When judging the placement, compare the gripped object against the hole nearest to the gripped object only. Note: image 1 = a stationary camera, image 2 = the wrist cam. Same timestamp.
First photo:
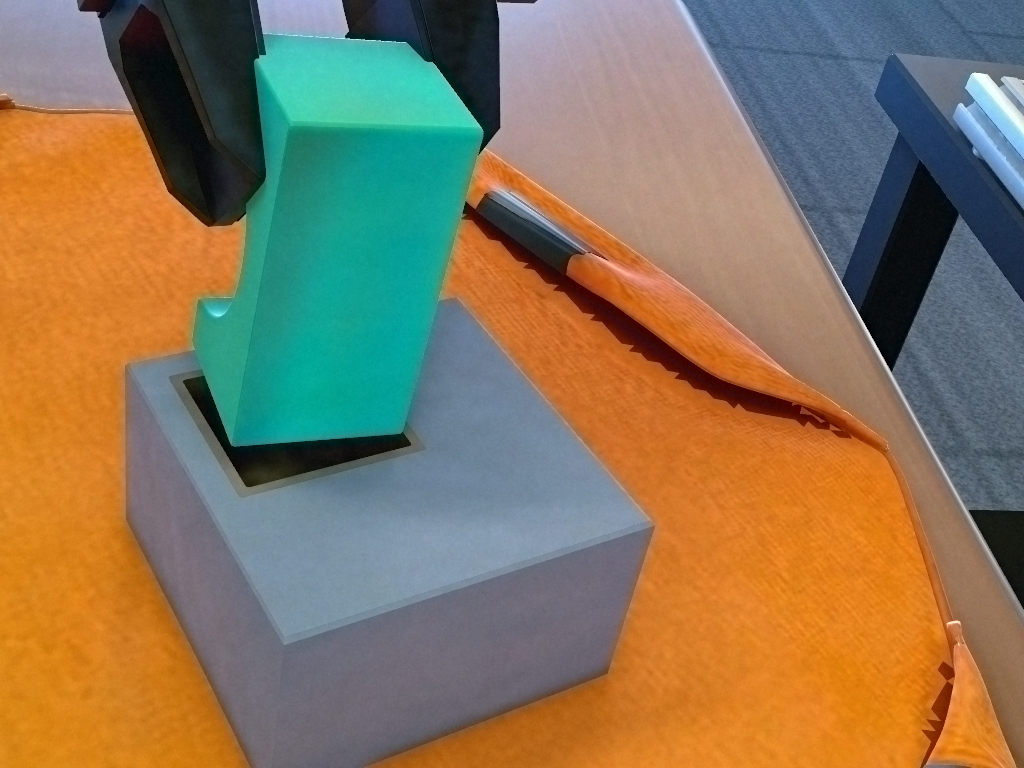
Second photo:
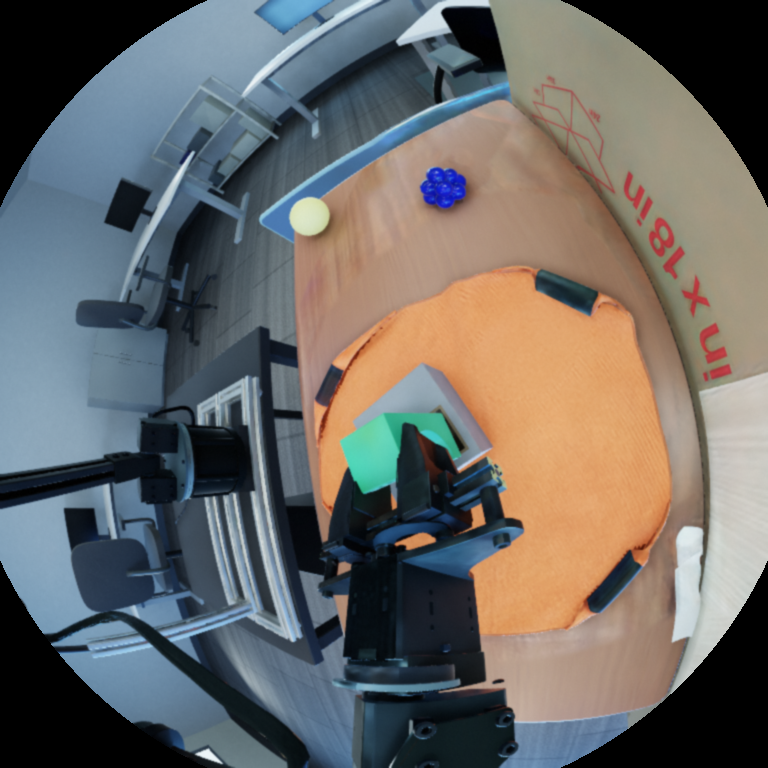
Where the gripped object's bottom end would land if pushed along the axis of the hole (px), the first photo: [293, 405]
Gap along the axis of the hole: 4 mm
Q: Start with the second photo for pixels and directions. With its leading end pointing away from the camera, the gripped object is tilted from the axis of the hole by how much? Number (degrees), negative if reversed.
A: -5.1
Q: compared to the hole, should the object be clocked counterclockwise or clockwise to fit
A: counterclockwise
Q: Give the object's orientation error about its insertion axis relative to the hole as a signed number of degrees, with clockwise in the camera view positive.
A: 7.7°
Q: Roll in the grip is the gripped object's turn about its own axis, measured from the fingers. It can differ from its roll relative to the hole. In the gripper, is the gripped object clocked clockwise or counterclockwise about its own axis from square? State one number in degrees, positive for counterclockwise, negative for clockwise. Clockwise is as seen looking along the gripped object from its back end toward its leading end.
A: -5.8
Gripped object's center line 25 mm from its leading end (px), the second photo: [411, 449]
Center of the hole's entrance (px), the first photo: [296, 412]
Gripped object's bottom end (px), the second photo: [431, 445]
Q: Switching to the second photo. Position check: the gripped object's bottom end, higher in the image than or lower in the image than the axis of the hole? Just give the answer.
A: Lower
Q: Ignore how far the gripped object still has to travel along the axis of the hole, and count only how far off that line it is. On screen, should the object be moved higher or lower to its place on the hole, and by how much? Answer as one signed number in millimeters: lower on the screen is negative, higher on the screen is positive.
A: +2 mm
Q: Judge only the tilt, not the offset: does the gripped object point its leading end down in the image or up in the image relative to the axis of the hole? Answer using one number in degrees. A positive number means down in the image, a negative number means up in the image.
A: -0.9
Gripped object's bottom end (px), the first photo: [295, 388]
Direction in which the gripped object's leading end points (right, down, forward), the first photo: [-0.25, 0.78, 0.58]
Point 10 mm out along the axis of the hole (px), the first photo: [300, 368]
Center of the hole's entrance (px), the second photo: [433, 441]
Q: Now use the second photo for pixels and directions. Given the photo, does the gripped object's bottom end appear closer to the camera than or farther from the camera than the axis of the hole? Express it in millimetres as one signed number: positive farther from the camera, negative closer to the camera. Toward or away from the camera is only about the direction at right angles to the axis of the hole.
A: 0
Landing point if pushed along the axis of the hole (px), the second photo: [434, 444]
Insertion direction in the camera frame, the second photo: [0.52, 0.12, 0.84]
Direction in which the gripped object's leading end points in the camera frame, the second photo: [0.59, 0.09, 0.80]
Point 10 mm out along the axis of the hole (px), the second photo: [426, 442]
